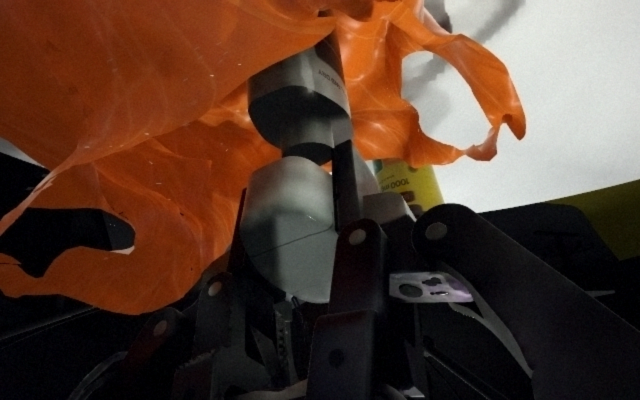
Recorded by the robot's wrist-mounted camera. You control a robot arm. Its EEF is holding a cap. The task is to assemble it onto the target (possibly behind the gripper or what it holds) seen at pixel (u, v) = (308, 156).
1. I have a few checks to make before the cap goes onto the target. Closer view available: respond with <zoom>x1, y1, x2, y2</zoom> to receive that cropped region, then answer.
<zoom>200, 110, 400, 310</zoom>
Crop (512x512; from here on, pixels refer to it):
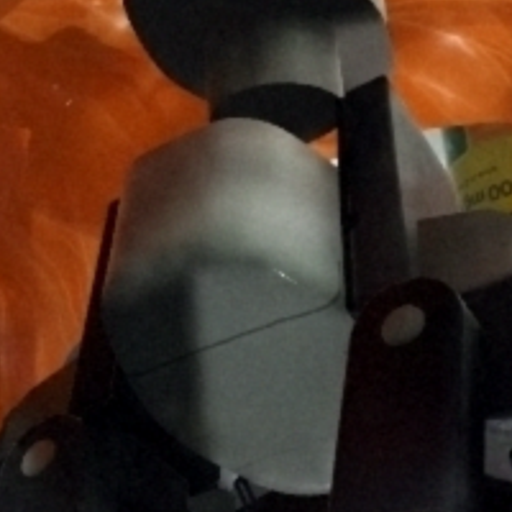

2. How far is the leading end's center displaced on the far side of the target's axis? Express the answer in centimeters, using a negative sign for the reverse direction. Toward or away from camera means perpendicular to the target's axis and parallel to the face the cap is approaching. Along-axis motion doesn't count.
0.36

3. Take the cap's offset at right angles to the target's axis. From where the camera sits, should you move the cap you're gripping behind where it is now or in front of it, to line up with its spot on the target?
In front

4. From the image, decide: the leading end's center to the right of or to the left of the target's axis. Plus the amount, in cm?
0.20 cm left

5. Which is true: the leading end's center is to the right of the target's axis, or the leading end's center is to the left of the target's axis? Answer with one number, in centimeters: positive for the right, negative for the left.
-0.20

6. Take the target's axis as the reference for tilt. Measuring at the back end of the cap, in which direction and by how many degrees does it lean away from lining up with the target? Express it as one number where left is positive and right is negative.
+5°

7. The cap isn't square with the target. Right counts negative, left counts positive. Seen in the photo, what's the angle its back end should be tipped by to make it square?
-5°

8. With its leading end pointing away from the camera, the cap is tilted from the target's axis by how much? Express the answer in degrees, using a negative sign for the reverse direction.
24

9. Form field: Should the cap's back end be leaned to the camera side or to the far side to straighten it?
The back end should be leaned 24° to the far side.

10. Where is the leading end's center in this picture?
(276, 259)

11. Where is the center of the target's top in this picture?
(277, 119)

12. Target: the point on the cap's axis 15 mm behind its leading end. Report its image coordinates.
(274, 349)

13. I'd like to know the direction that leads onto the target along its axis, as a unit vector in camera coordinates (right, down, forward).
[-0.11, -0.91, 0.39]

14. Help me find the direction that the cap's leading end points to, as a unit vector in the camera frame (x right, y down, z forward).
[-0.01, -0.68, 0.73]

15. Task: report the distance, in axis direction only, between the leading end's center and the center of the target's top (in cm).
1.81

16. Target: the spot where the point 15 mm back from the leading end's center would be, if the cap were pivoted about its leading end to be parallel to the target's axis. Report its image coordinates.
(287, 373)

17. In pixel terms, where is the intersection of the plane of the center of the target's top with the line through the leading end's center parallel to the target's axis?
(263, 134)

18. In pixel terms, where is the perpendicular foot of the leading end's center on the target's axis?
(291, 246)
